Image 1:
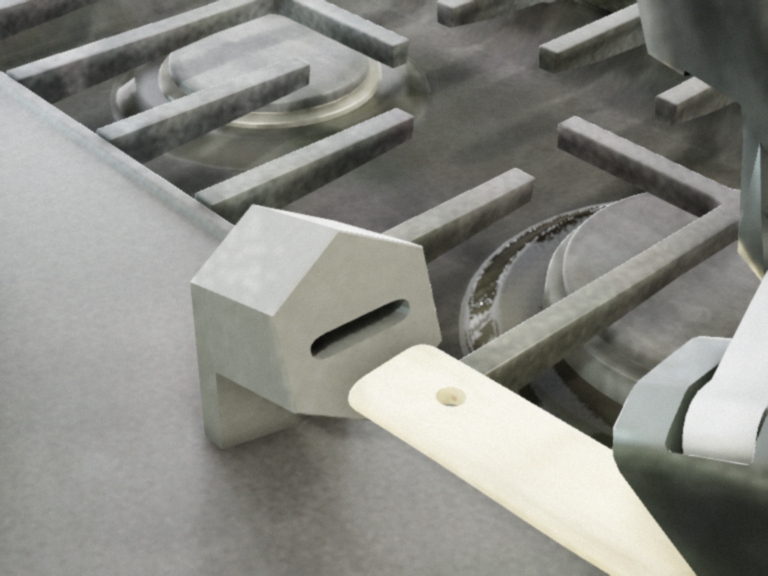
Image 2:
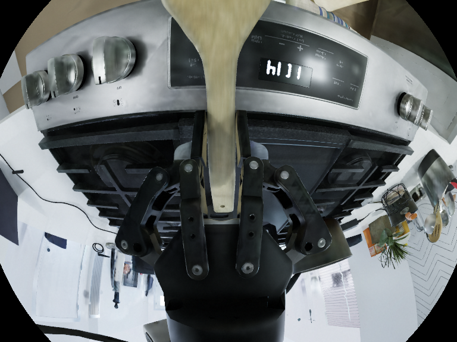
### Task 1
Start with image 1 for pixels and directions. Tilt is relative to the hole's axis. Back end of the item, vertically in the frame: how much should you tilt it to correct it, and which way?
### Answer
7°, up

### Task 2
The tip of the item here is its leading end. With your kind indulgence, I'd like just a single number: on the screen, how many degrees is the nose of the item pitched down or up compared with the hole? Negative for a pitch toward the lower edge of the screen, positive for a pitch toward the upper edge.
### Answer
+7°

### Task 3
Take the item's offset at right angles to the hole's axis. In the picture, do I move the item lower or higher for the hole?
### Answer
Move it higher in the picture.

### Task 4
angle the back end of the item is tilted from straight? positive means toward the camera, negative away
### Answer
-20°

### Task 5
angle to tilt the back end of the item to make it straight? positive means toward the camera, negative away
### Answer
+20°

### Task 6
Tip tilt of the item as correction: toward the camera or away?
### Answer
As correction, the tip should be tilted 20° away from the camera.
